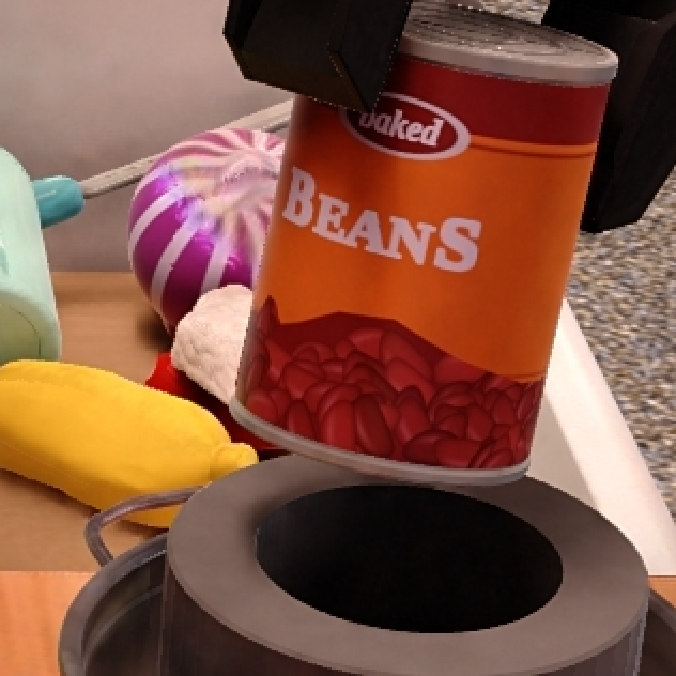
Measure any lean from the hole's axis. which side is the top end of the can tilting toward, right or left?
right

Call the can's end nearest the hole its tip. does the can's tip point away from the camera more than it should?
no

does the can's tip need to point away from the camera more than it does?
yes

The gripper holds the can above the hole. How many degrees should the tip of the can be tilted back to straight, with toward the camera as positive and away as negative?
-13°

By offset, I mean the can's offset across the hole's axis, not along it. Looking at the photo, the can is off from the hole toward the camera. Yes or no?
No

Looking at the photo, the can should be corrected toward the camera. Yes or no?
Yes

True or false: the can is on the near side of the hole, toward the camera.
False

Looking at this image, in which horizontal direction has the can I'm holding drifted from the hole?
To the left.

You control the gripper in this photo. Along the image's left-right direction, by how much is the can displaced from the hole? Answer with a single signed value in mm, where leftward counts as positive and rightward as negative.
+6.2 mm
